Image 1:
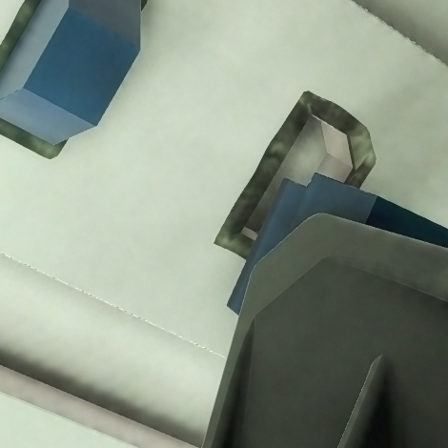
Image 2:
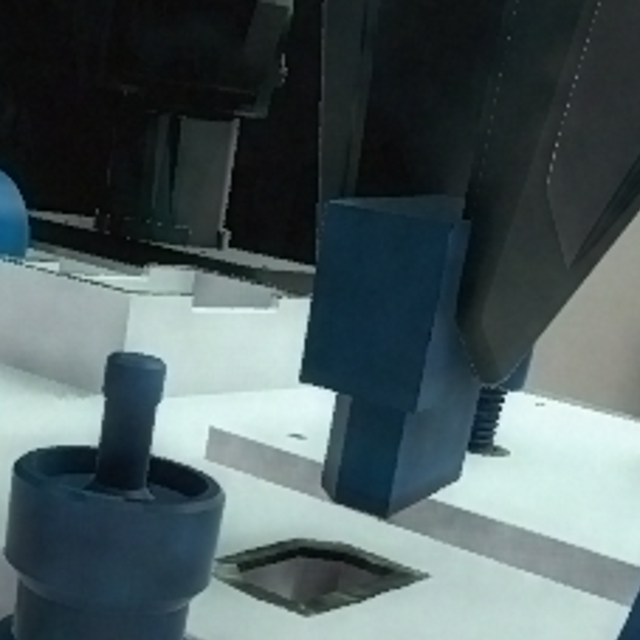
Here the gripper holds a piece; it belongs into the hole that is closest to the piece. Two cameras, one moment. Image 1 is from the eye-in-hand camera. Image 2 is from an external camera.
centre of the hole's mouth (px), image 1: (305,190)
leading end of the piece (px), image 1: (284,254)
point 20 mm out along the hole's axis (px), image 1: (366,234)
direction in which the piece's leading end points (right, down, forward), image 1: [-0.38, -0.16, 0.91]
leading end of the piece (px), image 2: (385,485)
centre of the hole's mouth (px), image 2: (309,570)
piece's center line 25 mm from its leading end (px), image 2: (435,227)
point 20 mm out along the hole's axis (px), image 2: (351,370)
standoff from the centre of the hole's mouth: 8.5 mm
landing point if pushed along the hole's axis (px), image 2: (367,565)
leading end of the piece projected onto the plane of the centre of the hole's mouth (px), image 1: (263,234)

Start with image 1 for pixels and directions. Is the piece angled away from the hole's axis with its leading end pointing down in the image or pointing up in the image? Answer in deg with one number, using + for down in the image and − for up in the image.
5.1

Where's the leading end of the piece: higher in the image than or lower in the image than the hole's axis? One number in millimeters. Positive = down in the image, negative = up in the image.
5.5

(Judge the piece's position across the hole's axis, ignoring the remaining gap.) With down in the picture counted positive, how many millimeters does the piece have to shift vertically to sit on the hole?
-5.5 mm

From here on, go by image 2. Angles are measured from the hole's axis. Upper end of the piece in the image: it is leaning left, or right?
left

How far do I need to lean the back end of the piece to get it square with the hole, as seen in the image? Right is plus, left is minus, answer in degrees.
1.8°
